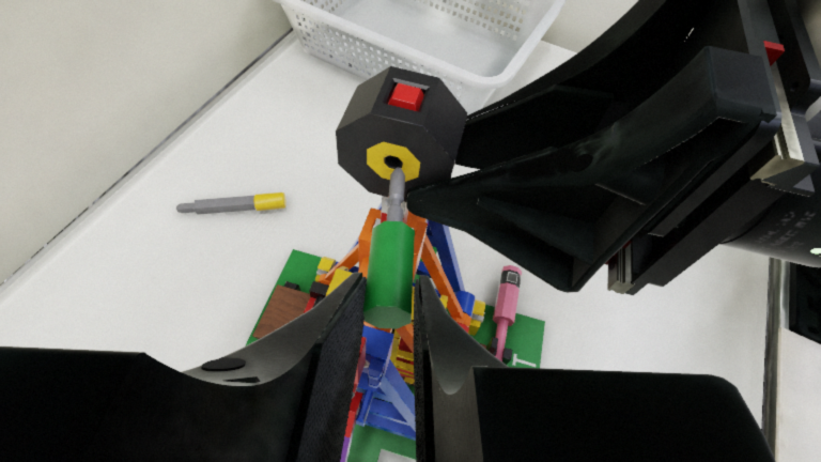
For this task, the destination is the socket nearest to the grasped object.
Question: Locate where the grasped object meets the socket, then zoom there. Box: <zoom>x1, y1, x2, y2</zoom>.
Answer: <zoom>340, 120, 450, 230</zoom>
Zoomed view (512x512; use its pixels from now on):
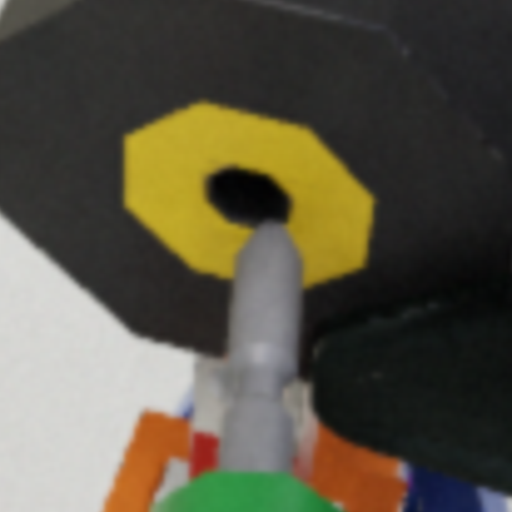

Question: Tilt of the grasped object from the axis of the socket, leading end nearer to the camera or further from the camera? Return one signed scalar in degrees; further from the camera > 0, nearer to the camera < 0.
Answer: 8.2

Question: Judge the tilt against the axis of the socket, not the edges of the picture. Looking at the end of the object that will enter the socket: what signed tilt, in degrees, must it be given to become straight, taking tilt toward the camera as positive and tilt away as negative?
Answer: 8.2°

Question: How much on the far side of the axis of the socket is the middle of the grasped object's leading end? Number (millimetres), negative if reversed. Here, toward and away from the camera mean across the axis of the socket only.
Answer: 1

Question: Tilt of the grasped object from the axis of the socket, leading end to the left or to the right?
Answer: Left

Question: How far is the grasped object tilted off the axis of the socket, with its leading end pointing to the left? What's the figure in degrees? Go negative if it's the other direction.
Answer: 10.3

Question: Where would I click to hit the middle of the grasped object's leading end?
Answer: (271, 231)

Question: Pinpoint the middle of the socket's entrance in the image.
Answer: (247, 201)

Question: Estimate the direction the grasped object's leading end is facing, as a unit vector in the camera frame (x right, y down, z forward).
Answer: [0.04, -0.78, 0.62]

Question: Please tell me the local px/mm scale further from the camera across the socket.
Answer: 7.4

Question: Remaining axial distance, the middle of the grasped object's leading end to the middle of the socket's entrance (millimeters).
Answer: 1 mm

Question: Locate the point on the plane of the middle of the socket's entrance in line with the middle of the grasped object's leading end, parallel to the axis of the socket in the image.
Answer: (276, 219)
